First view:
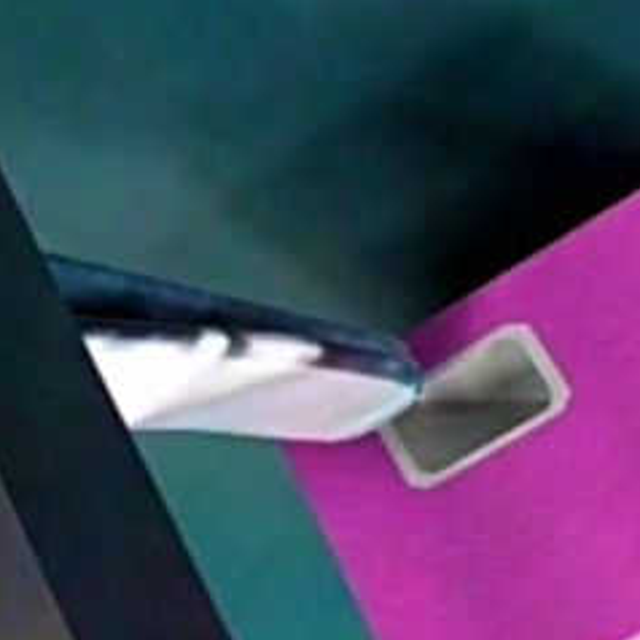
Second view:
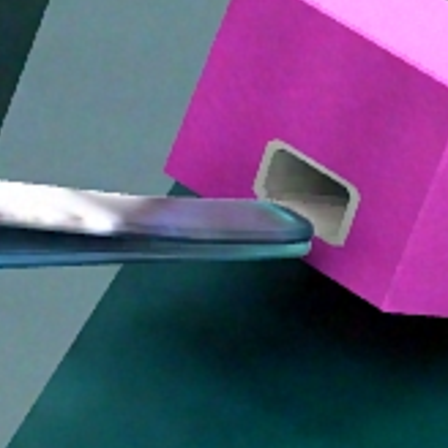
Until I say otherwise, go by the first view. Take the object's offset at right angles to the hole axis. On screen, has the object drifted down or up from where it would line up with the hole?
Up
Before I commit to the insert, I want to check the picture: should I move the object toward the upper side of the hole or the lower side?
Move it toward the lower side in the picture.
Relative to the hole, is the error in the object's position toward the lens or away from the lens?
Away from the lens
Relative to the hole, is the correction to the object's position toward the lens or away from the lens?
Toward the lens
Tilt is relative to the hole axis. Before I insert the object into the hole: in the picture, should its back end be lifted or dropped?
Dropped
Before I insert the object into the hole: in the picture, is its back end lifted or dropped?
Lifted
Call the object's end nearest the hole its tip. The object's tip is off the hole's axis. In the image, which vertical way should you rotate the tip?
Up
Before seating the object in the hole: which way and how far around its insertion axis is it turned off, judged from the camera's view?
counterclockwise 3°
